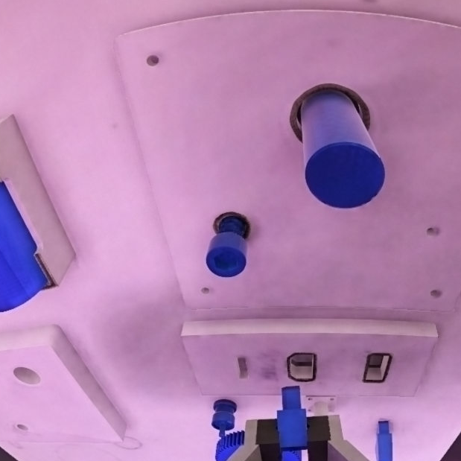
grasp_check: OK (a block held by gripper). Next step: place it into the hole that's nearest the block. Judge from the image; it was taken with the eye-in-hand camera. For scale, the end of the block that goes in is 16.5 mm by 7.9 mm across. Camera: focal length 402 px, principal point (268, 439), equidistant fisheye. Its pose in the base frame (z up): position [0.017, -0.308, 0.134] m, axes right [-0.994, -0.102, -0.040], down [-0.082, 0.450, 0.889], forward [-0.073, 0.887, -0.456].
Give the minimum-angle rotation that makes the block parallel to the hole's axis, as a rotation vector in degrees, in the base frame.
[19, 7, 0]

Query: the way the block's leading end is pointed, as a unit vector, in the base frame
[0.12, -0.33, -0.94]

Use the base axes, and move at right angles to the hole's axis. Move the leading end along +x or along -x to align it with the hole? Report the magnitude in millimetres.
6 mm -x

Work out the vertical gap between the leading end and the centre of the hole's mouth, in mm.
18

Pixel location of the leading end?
(291, 390)

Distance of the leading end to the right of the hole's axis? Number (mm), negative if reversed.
-5

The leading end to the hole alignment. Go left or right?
Right

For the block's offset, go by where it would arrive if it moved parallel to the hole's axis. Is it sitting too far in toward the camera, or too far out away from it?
Too far in toward the camera

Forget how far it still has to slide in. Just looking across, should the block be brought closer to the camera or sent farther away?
farther away

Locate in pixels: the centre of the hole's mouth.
(301, 367)

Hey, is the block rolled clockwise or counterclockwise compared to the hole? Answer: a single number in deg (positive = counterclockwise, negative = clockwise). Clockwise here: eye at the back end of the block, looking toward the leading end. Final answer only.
4

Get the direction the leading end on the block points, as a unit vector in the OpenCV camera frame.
[-0.04, -0.99, 0.12]

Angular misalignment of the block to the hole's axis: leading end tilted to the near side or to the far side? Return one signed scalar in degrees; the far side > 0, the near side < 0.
-20

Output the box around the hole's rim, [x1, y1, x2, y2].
[290, 354, 313, 379]

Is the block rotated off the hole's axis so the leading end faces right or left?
Left

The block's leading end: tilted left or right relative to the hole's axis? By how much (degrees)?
4 degrees left

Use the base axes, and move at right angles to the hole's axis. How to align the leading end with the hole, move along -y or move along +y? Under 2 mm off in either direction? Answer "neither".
+y

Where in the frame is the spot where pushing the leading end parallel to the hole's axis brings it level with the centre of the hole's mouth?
(292, 358)
